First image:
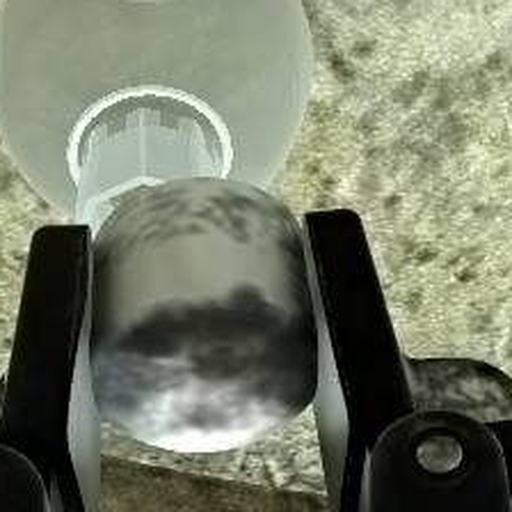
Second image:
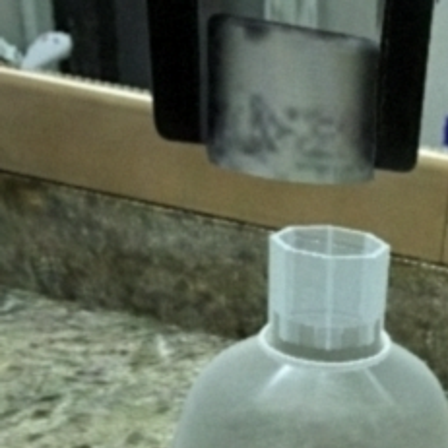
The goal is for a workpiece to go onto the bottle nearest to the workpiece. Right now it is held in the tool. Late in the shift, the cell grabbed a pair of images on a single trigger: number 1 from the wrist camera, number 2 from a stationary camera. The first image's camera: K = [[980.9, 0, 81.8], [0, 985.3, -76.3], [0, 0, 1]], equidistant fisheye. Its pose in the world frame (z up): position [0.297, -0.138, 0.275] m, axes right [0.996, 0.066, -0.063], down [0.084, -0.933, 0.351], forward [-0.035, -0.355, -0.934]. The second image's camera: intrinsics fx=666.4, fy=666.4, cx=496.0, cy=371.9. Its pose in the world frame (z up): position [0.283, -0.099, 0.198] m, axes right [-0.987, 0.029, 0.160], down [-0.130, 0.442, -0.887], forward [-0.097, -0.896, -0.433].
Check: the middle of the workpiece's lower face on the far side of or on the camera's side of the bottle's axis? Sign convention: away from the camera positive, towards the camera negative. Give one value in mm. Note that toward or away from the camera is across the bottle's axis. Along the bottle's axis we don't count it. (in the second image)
-7.2
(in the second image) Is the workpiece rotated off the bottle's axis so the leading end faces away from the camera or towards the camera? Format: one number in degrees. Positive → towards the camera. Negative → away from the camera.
1.3
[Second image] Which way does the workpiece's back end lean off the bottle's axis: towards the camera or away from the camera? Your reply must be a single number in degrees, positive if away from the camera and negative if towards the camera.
1.3
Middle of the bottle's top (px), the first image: [149, 238]
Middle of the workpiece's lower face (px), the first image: [199, 263]
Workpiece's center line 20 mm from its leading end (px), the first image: [204, 374]
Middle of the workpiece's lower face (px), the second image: [294, 165]
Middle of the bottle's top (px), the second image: [331, 240]
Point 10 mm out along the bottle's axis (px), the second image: [334, 189]
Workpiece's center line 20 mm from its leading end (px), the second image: [297, 41]
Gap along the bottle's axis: 15.0 mm
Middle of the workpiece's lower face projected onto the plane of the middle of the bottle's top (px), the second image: [291, 247]
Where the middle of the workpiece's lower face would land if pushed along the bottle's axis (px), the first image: [195, 196]
